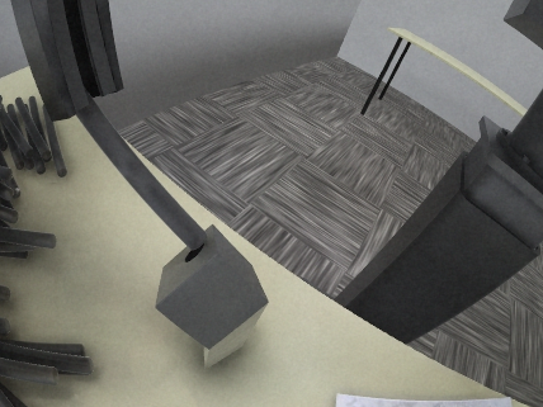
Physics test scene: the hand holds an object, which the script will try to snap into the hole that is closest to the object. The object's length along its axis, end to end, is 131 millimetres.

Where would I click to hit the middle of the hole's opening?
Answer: [194, 252]
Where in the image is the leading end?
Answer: [200, 243]
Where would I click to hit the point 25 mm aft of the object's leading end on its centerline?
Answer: [163, 204]
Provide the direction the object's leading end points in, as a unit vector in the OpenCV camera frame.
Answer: [0.60, 0.74, 0.30]
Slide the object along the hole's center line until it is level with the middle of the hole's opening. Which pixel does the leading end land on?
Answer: [203, 245]
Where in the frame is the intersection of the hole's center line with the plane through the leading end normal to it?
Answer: [192, 250]
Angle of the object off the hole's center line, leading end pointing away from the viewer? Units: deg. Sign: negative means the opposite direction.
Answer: -3.5
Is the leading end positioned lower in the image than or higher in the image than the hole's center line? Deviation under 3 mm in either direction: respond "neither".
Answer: Higher
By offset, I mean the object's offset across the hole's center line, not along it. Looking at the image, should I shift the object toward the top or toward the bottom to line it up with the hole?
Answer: Shift it toward the bottom of the image.
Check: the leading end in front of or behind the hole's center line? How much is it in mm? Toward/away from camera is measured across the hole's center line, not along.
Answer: Can't tell exactly from this view: somewhere between 7 mm in front and 2 mm behind. I'd look again from closer, or from another side.
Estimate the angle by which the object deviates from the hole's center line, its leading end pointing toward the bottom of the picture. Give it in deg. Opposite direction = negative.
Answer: -1.1
